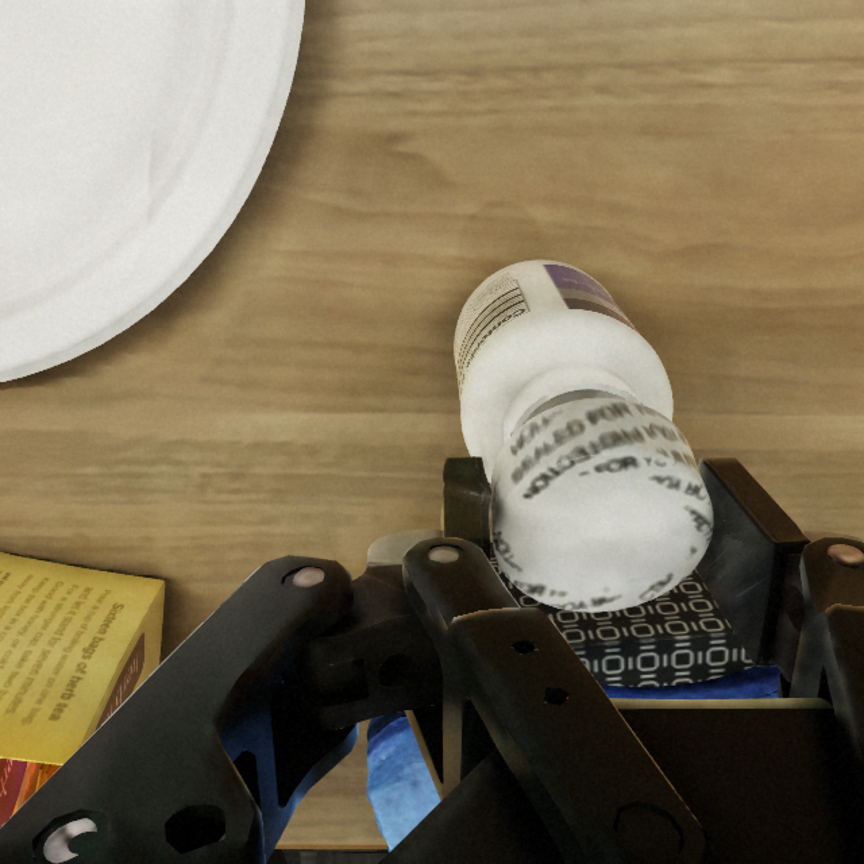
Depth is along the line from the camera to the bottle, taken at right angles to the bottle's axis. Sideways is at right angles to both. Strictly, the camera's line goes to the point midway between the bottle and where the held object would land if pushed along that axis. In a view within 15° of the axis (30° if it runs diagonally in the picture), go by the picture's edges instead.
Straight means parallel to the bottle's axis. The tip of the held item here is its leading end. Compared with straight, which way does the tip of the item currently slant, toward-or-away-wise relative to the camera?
Toward the camera
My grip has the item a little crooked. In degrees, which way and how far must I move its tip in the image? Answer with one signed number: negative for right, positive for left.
6°
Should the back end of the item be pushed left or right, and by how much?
Right, 6°
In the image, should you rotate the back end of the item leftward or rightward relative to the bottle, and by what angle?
Rightward, 6°
